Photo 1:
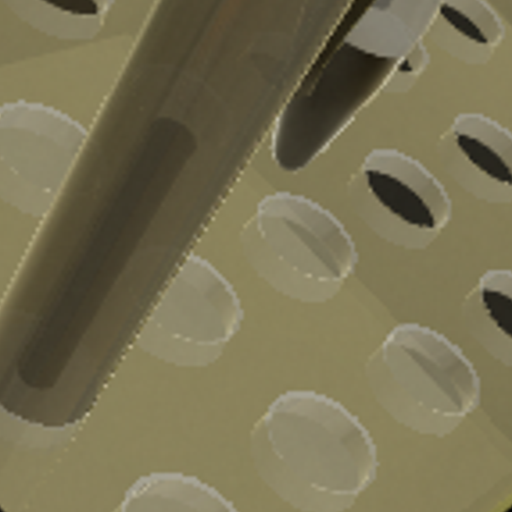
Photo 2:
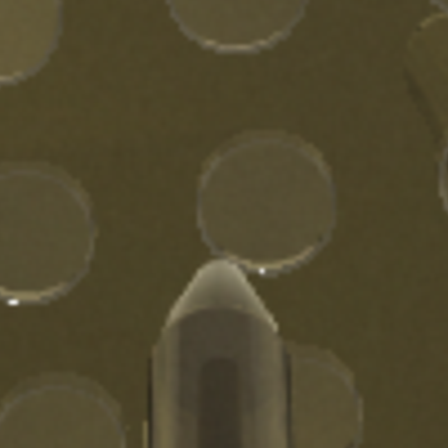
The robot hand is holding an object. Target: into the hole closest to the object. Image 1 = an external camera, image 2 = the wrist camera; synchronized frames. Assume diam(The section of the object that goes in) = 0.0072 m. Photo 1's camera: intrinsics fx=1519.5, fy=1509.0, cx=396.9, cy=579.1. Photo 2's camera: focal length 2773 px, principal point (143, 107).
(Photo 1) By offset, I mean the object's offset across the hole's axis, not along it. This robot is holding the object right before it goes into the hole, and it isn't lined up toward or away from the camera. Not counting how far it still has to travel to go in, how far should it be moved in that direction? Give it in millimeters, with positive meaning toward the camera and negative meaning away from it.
+3.8 mm
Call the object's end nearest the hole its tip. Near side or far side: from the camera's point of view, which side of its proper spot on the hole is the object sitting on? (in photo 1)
Far side
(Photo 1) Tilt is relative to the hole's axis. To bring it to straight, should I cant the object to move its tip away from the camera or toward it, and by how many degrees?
Tip away from the camera, 3°
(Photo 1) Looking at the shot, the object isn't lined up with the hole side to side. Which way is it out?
Right
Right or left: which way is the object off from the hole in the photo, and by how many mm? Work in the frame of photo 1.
Right, 1.3 mm
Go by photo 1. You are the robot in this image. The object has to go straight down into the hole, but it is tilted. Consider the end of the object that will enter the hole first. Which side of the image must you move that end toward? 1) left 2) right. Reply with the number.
1
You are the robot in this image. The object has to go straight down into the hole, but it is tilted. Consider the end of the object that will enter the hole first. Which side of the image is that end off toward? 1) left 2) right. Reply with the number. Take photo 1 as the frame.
2
